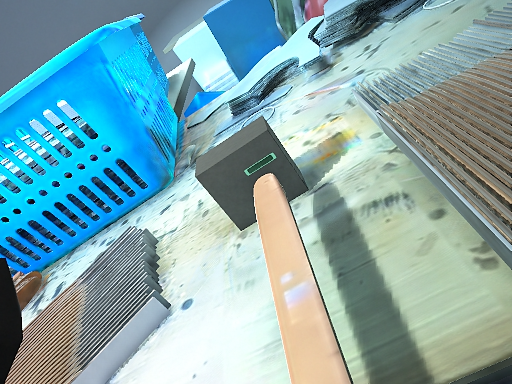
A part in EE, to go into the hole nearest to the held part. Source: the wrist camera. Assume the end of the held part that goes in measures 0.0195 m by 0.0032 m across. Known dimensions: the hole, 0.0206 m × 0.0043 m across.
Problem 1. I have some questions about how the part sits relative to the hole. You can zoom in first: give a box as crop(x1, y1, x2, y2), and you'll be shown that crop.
crop(210, 130, 320, 240)
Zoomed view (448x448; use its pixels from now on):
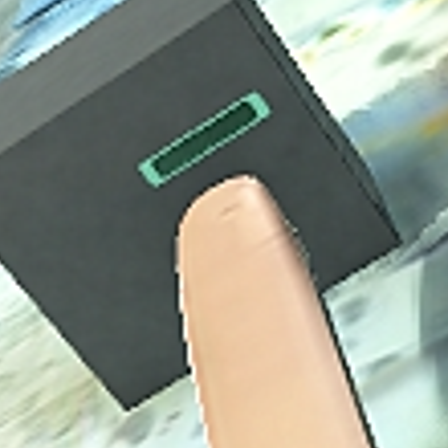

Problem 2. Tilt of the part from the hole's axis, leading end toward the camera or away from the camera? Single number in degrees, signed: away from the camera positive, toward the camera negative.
-2.7

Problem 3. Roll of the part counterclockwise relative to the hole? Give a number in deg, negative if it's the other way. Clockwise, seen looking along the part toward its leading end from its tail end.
-1.7

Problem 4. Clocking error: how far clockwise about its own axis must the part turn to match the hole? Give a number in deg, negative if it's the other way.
-1.7

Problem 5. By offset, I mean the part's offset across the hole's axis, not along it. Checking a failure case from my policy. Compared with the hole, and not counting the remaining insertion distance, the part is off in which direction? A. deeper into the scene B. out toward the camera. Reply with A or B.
A

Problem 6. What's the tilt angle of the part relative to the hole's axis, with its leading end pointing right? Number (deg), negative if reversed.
-1.1

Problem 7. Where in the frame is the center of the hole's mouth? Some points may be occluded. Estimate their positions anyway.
(204, 139)

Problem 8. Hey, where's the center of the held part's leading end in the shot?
(218, 194)

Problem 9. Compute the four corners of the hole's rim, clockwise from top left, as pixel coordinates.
(148, 162), (247, 98), (260, 117), (162, 179)

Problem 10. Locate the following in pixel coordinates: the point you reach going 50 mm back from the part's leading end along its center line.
(268, 365)

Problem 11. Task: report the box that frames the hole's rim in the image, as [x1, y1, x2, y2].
[148, 98, 260, 179]

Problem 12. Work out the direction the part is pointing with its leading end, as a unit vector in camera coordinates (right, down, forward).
[-0.12, -0.51, 0.85]

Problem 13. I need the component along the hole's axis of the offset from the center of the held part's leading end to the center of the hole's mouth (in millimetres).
17.0 mm

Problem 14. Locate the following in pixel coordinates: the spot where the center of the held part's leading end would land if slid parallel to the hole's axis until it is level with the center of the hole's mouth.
(208, 151)

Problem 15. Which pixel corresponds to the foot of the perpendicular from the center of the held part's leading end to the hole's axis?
(214, 182)
